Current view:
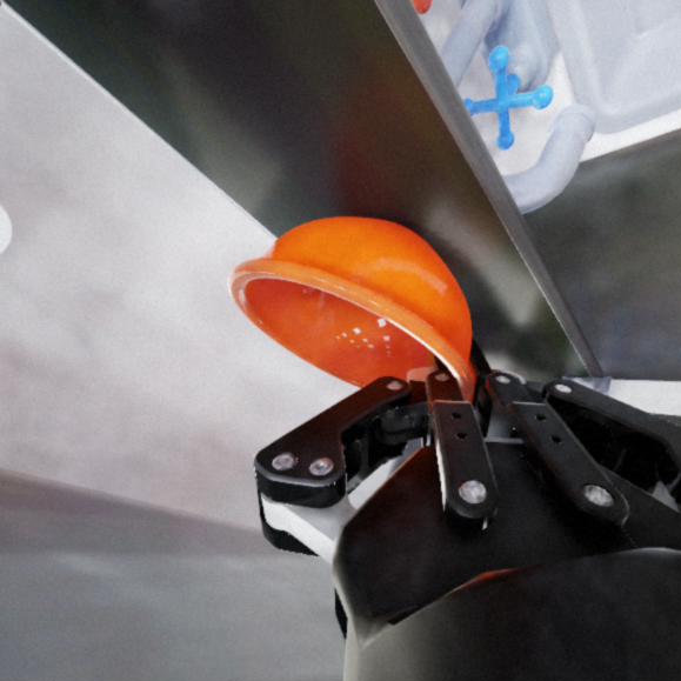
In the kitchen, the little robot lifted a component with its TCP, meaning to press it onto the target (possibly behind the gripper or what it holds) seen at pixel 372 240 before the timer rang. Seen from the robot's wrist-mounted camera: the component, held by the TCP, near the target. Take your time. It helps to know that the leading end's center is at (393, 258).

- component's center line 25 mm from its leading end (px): (372, 301)
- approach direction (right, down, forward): [0.39, -0.88, 0.26]
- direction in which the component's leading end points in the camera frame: [0.40, -0.88, 0.26]
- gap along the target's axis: 2.9 mm
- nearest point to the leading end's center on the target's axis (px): (369, 245)
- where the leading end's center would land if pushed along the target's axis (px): (396, 253)
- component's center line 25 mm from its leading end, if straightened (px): (372, 302)

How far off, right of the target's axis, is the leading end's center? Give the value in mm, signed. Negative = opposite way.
12.6

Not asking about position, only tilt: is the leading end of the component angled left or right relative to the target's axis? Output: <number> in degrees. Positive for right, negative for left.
1
